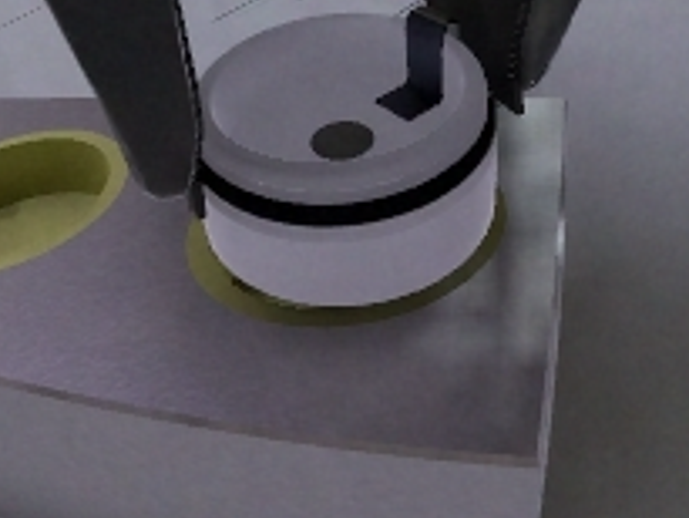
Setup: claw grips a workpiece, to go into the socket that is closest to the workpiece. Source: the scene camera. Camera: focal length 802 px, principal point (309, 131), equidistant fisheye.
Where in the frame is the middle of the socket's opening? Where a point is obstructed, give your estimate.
(344, 216)
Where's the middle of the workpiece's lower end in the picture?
(348, 199)
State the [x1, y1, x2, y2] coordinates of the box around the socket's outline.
[209, 145, 482, 309]
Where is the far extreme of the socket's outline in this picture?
(334, 148)
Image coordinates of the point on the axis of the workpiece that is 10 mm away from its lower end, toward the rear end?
(339, 112)
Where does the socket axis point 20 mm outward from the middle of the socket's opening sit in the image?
(315, 33)
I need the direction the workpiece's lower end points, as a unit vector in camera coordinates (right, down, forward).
[0.11, 0.80, 0.59]
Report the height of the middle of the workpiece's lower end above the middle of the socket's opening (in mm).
5.0 mm
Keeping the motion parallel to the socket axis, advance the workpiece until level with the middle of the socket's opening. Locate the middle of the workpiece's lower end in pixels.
(355, 242)
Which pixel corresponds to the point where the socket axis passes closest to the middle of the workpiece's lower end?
(337, 174)
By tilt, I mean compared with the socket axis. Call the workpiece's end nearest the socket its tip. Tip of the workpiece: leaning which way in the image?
Left
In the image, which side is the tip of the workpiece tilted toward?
Left
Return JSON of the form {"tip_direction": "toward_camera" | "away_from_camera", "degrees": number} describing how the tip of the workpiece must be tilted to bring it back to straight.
{"tip_direction": "toward_camera", "degrees": 8}
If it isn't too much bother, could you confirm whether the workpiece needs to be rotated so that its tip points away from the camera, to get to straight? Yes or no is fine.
No
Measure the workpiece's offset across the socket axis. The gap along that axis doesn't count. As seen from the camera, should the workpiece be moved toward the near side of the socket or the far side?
far
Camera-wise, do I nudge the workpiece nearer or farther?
farther
